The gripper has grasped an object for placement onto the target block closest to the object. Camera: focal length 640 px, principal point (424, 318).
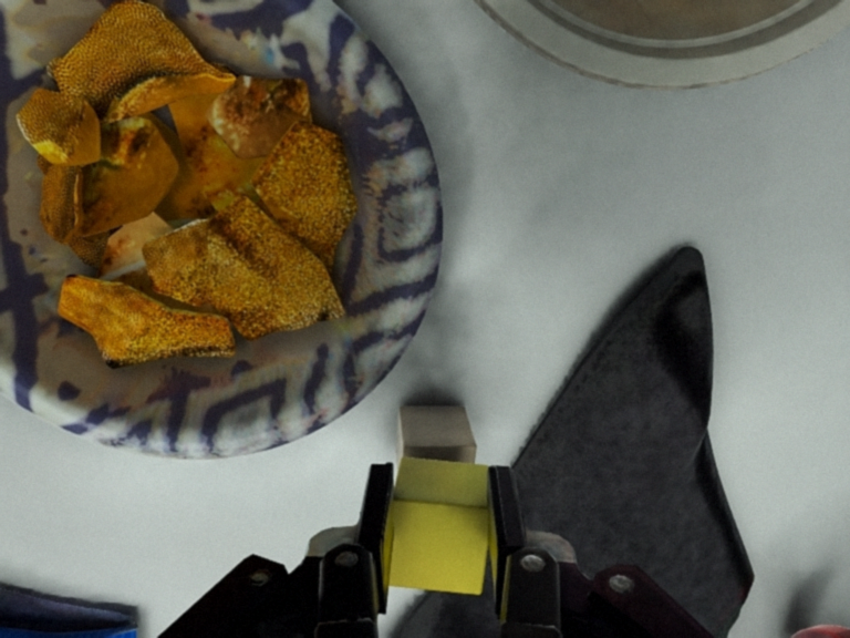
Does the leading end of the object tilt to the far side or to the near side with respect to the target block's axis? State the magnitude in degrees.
far side, 11°
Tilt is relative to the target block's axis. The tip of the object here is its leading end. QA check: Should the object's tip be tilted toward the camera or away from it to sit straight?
The tip should be tilted 11° toward the camera.
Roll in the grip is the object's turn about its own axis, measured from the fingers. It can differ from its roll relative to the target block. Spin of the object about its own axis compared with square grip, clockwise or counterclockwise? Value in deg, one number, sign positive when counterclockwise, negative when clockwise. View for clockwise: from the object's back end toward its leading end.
-6
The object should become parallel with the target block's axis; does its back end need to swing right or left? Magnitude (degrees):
right, 7°
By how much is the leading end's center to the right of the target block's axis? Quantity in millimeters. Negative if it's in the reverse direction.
-2
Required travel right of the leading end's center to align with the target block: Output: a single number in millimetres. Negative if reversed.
+2
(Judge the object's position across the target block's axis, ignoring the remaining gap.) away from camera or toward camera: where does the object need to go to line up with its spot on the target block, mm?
away from camera, 2 mm
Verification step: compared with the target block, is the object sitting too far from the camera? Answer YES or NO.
NO
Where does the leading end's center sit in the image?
(440, 499)
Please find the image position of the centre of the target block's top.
(438, 471)
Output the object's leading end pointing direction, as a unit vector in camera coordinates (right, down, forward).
[0.02, -0.23, 0.97]
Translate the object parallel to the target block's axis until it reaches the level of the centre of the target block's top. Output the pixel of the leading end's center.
(433, 467)
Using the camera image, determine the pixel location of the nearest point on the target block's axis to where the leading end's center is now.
(446, 503)
